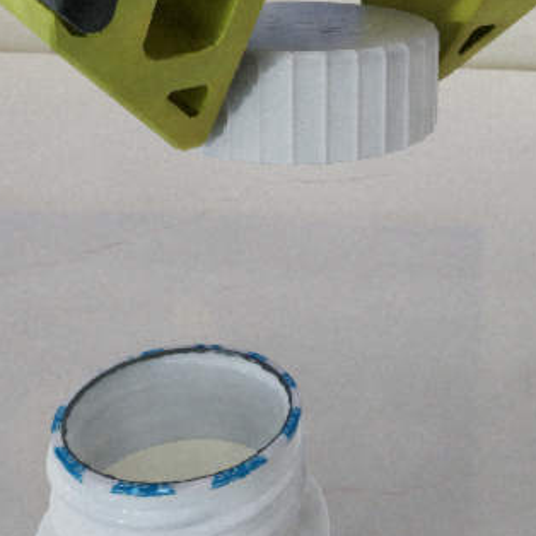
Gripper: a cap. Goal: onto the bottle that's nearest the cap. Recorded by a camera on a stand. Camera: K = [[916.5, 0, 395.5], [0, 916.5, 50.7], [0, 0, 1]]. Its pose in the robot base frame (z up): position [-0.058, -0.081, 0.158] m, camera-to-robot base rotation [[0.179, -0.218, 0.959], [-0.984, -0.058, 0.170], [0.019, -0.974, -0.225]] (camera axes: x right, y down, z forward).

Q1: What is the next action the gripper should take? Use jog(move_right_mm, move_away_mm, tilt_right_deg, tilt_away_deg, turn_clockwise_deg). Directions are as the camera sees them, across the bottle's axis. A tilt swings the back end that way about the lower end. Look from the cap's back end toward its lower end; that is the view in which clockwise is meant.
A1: jog(-18.6, -13.6, 0, 0, 0)
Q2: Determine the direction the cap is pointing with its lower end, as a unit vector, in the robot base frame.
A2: [-0.01, 0.00, -1.00]
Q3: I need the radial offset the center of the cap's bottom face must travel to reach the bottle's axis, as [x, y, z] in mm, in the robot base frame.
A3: [-19.2, 12.8, 0.0]
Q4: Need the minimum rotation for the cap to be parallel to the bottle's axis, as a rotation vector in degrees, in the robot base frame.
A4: [0, 0, 0]
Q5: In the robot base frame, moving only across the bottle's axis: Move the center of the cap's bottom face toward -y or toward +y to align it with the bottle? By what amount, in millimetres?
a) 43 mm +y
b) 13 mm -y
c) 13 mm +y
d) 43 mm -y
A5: c
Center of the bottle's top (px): x=180, y=407
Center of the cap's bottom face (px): x=300, y=120
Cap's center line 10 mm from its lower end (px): x=300, y=56
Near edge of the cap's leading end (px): x=311, y=166
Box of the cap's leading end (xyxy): [160, 85, 435, 166]
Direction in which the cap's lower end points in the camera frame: [-0.02, 0.98, 0.22]
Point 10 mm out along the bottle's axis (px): x=177, y=345
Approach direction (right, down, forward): [-0.02, 0.97, 0.23]
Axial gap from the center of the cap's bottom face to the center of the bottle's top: 39 mm
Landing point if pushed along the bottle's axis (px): x=301, y=347
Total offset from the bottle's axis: 23 mm
